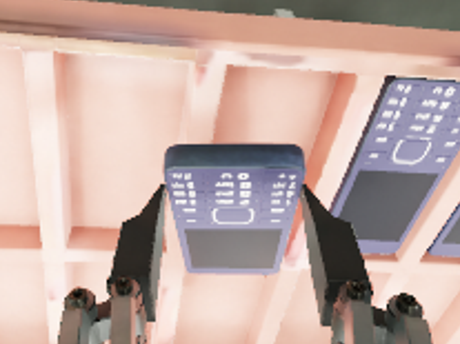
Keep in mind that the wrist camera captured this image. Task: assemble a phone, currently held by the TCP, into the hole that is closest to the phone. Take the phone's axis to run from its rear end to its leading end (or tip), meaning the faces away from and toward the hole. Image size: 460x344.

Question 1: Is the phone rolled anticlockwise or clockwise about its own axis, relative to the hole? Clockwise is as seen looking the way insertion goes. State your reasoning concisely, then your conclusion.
Across its leading end, its midline runs from (181, 208) to (284, 208)
Matched to the hole, that would run from (181, 204) to (282, 212)
So it's rolled about 11° anticlockwise
Answer: Anticlockwise

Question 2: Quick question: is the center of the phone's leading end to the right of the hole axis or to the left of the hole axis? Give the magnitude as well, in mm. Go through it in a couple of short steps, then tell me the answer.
Leading end at (232, 208), hole at (261, 177)
Gap along the axis ≈ 23.2 mm
Pushed straight in, it lands at (227, 176)
Its miss has a component of 32.7 px to the left
Scale that way ≈ 1.87 px/mm
Offset = 32.7 / 1.87 = 17.5 mm
Answer: Left, 17.5 mm

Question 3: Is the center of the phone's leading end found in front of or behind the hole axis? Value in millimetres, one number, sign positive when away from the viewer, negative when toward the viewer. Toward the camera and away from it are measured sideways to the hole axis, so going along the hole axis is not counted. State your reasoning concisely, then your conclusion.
Leading end at (232, 208), hole at (261, 177)
Gap along the axis ≈ 23.2 mm
Pushed straight in, it lands at (227, 176)
Its miss has a component of 7.3 px toward the viewer
Scale that way ≈ 1.32 px/mm
Offset = 7.3 / 1.32 = 5.5 mm
Answer: -5.5

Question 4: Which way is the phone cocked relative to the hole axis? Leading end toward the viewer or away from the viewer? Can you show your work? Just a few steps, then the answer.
If it were straight, the phone would be seen about 48° from end-on
It's seen about 66° from end-on
Its rear end leans 66 - 48 = 18° away from the viewer, so its leading end points toward the viewer
Answer: Toward

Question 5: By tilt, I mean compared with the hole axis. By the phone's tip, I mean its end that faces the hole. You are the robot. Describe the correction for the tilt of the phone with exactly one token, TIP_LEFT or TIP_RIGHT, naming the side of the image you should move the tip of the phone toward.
TIP_LEFT

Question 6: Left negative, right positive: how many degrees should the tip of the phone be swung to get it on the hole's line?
-8°
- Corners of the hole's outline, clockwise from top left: (224, 61), (362, 72), (287, 259), (186, 255)
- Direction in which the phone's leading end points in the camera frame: [0.03, -0.85, 0.53]
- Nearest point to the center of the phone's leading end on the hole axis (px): (268, 210)
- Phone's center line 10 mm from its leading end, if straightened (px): (234, 224)
